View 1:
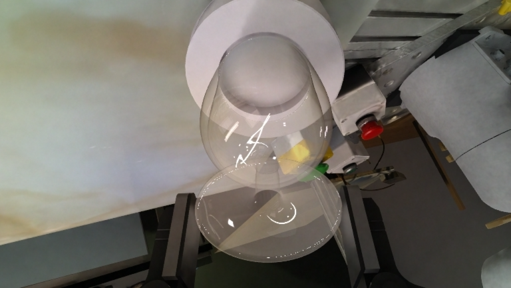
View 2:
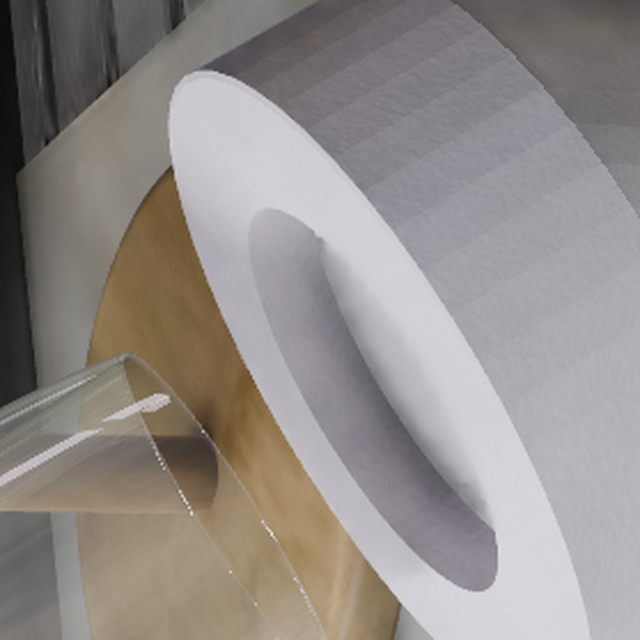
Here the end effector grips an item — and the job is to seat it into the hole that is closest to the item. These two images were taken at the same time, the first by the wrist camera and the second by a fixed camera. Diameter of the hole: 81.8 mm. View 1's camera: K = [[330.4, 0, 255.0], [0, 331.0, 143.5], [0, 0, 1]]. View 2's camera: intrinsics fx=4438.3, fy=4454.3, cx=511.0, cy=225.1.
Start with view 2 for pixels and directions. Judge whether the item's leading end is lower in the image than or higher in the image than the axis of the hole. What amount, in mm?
Lower, 5 mm

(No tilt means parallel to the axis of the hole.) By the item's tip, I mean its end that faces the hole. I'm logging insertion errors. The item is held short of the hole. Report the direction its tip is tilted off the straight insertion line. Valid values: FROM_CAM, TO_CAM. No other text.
TO_CAM

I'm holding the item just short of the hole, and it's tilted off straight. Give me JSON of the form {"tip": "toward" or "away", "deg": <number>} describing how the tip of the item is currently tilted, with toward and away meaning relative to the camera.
{"tip": "toward", "deg": 5}

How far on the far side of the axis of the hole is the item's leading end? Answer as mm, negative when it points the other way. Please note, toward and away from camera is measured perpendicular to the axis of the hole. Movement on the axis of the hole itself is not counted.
12

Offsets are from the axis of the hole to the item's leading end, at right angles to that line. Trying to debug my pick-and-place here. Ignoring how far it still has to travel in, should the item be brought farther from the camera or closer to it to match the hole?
Closer

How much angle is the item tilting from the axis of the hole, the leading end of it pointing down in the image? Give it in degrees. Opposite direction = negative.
-1
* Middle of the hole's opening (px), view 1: (264, 77)
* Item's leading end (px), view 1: (264, 82)
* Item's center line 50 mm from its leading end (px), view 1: (265, 115)
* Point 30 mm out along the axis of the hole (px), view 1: (264, 96)
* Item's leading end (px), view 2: (229, 517)
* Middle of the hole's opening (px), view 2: (370, 401)
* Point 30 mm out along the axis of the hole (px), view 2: (236, 483)
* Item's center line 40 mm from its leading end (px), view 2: (47, 634)
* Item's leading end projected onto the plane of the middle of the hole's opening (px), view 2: (368, 432)
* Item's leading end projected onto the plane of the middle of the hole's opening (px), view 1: (264, 63)
